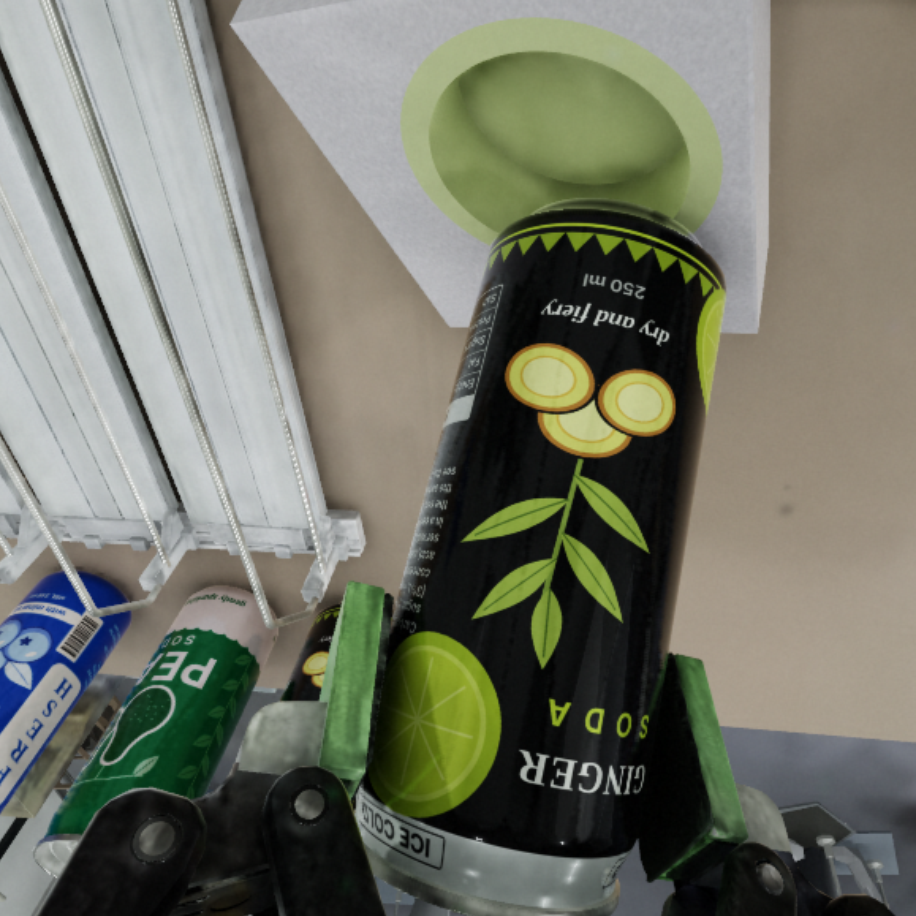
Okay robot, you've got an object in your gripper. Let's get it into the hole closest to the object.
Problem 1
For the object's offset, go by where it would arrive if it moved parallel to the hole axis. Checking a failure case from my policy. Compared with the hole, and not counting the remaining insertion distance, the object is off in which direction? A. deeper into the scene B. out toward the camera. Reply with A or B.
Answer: A
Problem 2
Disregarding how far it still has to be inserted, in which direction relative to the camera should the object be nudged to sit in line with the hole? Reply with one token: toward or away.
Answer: toward
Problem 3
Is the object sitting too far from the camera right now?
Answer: Yes
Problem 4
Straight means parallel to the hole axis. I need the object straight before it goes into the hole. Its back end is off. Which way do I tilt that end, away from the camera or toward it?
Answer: Toward the camera.
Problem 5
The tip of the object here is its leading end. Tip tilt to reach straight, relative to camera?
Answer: 6° away from the camera.
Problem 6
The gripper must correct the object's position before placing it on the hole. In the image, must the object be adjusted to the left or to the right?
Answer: To the left
